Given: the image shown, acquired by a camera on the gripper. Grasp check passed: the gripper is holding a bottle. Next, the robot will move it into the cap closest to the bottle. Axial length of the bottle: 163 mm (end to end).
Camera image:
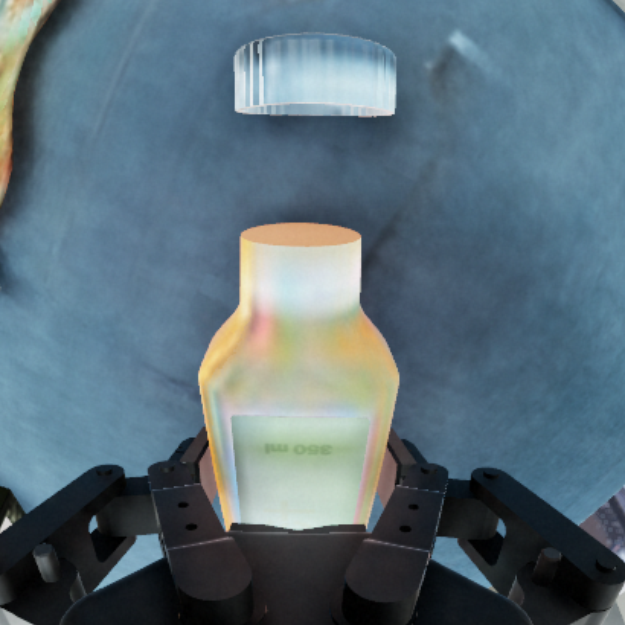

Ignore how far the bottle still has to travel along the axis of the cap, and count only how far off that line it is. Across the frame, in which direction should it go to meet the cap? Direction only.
right
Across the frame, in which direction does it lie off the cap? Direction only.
left
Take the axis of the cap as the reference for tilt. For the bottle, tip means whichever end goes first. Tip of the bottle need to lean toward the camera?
Yes
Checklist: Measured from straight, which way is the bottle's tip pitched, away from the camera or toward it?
The tip is pitched 2.3° away from the camera.
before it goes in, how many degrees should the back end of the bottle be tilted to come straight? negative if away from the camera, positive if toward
-2.3°
